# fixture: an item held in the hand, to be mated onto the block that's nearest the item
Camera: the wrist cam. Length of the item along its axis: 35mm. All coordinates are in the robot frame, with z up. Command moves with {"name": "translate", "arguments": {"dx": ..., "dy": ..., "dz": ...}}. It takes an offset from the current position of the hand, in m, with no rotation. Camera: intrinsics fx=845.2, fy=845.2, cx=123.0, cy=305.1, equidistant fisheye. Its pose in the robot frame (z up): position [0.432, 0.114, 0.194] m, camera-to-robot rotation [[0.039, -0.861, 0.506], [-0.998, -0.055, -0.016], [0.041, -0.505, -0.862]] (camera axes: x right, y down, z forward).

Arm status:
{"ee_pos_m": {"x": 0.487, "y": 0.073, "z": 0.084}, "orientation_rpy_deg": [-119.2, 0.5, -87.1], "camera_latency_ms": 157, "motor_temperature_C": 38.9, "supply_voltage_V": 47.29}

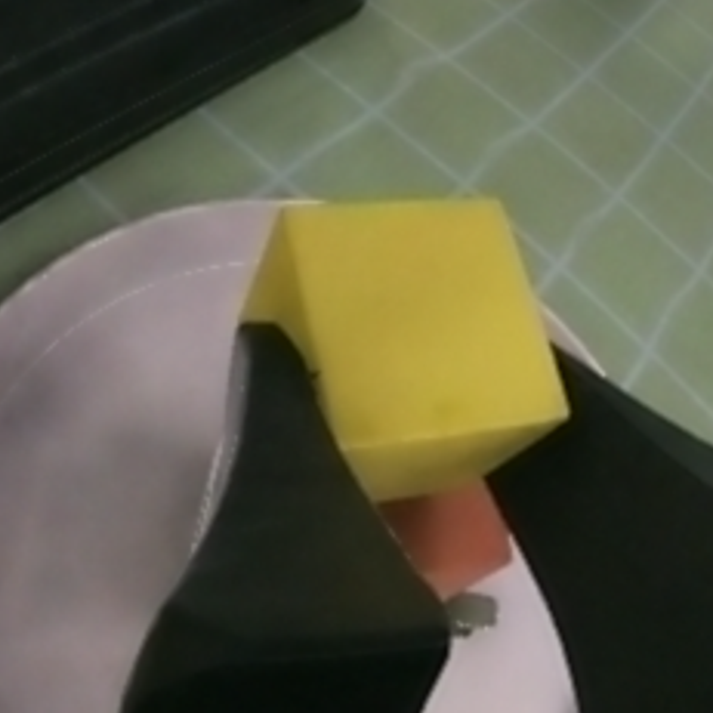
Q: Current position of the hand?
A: {"x": 0.487, "y": 0.073, "z": 0.084}
